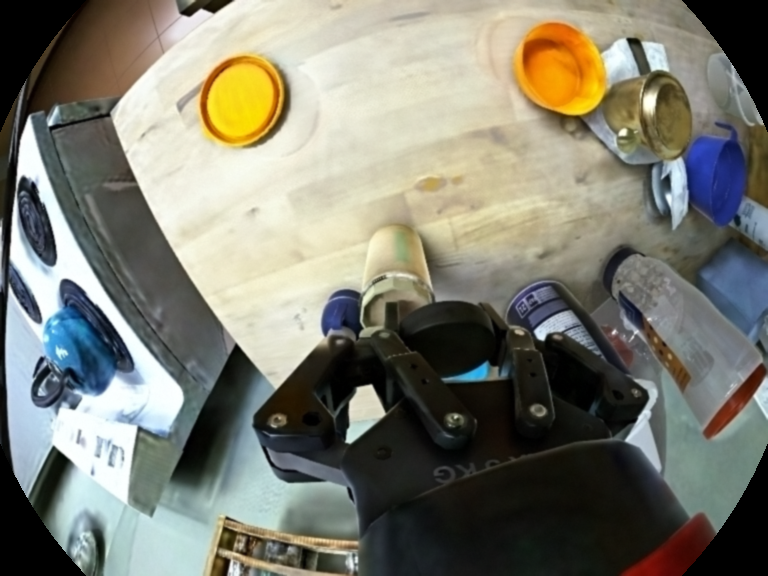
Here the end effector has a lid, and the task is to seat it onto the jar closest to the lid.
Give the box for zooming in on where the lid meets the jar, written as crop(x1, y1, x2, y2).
crop(300, 170, 590, 460)
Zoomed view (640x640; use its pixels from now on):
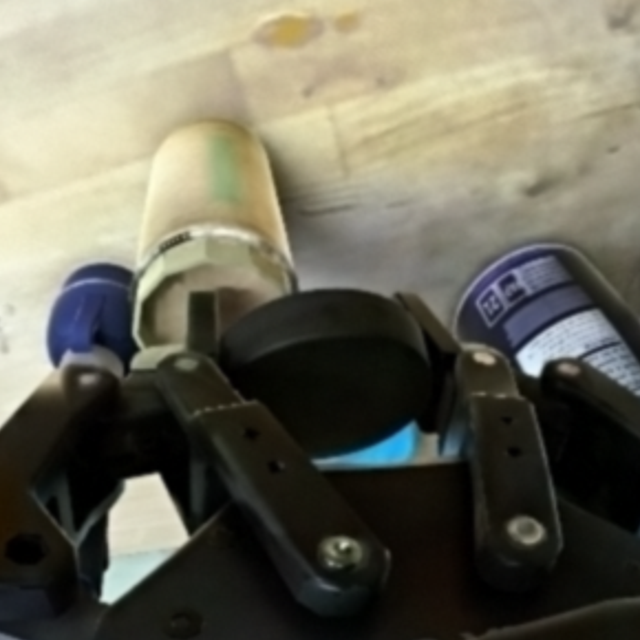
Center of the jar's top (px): (214,328)
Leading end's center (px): (317,361)
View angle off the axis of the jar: 39°
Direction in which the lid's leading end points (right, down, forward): [0.02, -0.68, 0.73]
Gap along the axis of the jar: 20.8 mm
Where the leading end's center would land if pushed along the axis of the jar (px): (307,307)
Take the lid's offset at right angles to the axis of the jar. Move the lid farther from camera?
Yes
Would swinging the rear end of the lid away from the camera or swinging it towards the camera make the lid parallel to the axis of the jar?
Towards
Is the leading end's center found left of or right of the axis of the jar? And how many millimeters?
Right, 24.8 mm
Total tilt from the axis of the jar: 10°
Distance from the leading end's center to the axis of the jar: 25.0 mm
